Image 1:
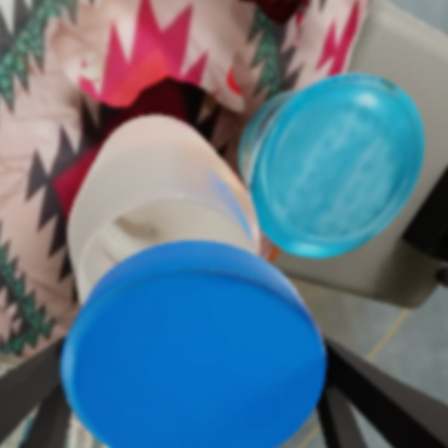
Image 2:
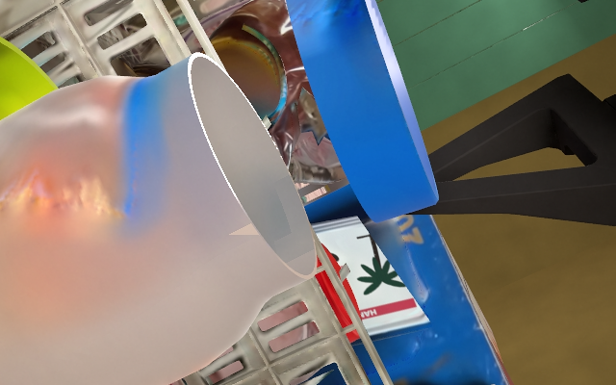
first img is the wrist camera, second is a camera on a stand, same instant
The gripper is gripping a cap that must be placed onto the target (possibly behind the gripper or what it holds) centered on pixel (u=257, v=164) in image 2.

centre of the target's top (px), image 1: (172, 288)
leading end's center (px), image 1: (193, 350)
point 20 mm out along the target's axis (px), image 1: (175, 318)
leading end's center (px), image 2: (335, 92)
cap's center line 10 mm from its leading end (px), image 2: (368, 80)
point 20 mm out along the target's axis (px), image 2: (318, 133)
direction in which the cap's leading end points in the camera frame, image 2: [-0.93, 0.31, 0.21]
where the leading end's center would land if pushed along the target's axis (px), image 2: (248, 139)
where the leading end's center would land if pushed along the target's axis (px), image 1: (185, 303)

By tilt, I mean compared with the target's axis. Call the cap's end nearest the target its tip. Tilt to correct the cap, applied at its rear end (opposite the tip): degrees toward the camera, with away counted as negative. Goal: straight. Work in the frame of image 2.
-2°

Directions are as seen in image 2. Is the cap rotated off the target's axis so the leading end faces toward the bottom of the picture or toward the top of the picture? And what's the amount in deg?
8 degrees up

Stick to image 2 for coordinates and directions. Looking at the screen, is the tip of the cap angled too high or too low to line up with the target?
Too high

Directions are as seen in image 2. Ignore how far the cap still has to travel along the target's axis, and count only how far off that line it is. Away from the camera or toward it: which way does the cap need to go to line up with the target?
toward

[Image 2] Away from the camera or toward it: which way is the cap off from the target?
away

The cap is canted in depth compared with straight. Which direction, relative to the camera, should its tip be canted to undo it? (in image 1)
Toward the camera

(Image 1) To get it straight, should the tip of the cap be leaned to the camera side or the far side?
Lean it 6° to the camera side.
